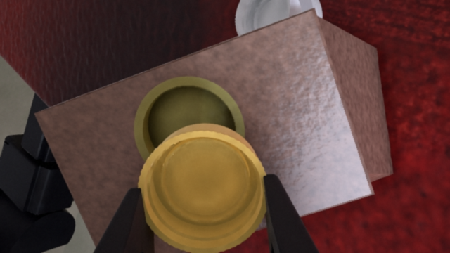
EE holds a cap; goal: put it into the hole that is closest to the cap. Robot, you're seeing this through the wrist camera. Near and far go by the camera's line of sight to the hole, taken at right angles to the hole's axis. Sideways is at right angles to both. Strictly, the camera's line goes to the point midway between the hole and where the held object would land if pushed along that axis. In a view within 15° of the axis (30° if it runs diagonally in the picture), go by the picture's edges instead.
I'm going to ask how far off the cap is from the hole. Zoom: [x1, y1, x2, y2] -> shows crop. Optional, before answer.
[80, 13, 320, 253]
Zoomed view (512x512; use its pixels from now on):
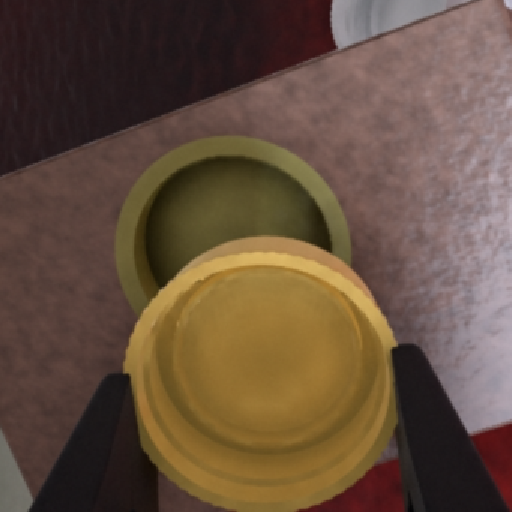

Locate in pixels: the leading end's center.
x=268, y=348

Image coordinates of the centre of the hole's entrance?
x=232, y=254

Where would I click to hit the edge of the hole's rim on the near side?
x=274, y=165

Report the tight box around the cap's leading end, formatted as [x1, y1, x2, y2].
[151, 233, 386, 455]

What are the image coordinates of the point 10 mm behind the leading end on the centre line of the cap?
x=264, y=377

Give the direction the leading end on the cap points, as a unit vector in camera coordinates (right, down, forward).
[0.01, -0.24, 0.97]

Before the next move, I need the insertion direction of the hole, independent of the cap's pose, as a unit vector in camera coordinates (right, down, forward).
[0.07, -0.22, 0.97]

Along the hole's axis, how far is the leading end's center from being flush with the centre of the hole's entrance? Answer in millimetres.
34.6 mm

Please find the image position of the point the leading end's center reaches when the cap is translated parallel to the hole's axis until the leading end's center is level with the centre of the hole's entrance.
x=292, y=278
